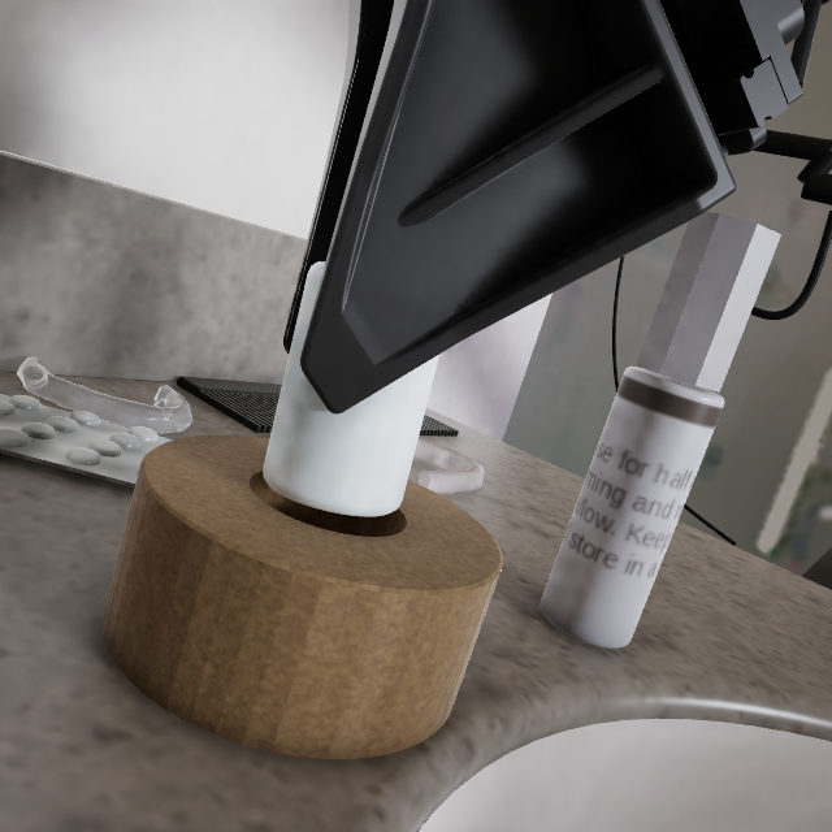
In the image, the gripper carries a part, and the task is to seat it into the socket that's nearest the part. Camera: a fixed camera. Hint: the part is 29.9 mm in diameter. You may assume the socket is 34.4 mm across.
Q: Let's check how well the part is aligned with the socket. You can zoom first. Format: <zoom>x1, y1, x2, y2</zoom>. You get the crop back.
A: <zoom>180, 330, 460, 610</zoom>
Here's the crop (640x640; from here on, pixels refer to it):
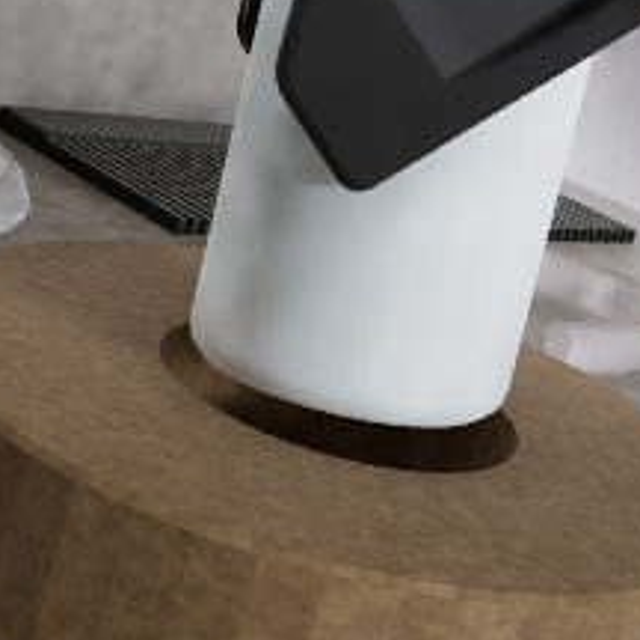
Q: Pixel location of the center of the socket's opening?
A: (341, 390)
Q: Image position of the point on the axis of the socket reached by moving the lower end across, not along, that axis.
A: (346, 374)
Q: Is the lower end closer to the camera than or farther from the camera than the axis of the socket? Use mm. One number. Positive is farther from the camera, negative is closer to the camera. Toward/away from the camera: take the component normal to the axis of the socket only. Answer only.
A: -0.8
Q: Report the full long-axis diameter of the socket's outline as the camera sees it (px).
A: 372
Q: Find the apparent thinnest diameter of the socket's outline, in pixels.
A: 121
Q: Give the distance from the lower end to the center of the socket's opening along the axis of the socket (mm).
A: 1.6
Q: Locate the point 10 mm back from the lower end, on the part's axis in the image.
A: (369, 273)
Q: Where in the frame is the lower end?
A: (344, 376)
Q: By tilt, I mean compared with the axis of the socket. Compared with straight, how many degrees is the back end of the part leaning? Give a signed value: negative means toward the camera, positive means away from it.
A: +3°
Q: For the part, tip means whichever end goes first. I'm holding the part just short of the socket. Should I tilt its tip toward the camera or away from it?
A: Away from the camera.
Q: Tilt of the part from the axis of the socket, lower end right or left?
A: right
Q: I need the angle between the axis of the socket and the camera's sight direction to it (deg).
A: 71
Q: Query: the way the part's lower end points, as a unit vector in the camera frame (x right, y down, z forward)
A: [-0.25, 0.96, 0.14]
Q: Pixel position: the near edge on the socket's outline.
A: (322, 453)
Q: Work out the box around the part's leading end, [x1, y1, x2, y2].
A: [188, 325, 498, 433]
